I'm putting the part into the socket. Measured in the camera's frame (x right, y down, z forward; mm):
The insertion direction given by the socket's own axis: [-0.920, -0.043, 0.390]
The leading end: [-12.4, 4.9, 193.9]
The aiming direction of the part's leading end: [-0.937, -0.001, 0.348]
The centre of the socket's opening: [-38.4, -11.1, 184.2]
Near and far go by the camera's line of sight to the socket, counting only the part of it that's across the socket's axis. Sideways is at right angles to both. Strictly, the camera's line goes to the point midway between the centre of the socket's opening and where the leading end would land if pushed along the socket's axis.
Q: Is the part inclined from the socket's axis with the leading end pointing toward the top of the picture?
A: no
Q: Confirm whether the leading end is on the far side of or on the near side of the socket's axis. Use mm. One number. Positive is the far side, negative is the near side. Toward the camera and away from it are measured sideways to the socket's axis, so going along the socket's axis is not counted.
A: 19.2
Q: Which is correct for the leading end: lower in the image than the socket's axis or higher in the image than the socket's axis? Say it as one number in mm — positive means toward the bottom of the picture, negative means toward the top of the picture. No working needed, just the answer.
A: 15.0
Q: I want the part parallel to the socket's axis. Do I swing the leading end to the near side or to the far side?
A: far side
